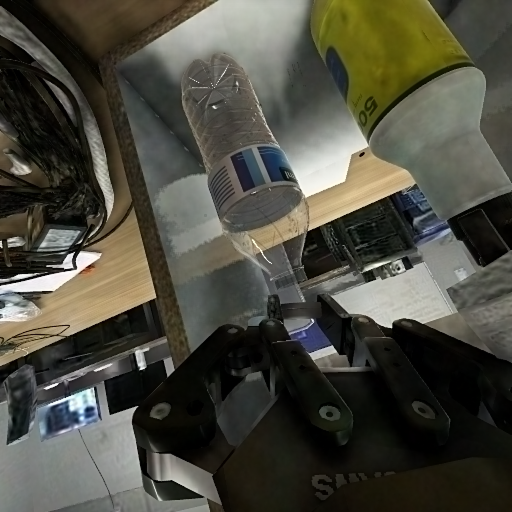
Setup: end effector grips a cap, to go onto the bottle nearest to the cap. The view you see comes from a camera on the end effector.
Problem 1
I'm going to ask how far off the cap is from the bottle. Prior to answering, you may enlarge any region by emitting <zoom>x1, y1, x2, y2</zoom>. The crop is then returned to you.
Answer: <zoom>250, 250, 350, 350</zoom>
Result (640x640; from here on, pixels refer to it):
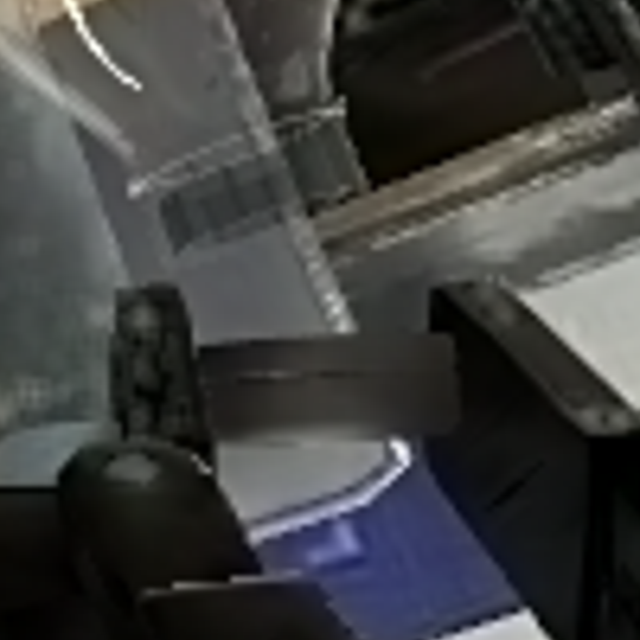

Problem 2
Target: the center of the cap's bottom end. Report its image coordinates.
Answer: (317, 341)

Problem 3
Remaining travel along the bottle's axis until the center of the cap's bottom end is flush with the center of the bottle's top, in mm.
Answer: 14.2 mm

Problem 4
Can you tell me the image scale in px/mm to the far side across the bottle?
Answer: 0.9

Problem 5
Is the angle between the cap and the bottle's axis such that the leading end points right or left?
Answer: right

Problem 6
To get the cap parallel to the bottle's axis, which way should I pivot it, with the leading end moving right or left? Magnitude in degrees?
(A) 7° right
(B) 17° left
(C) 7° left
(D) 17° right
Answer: B

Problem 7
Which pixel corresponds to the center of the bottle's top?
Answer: (263, 222)

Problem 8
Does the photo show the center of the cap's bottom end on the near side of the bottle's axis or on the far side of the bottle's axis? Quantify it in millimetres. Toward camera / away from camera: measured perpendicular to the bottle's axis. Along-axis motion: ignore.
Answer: Can't tell exactly from this view: somewhere between 24.0 mm to the near side and 5.0 mm to the far side. I'd look again from closer, or from another side.

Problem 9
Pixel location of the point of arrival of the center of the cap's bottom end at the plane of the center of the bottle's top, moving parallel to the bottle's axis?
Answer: (264, 208)
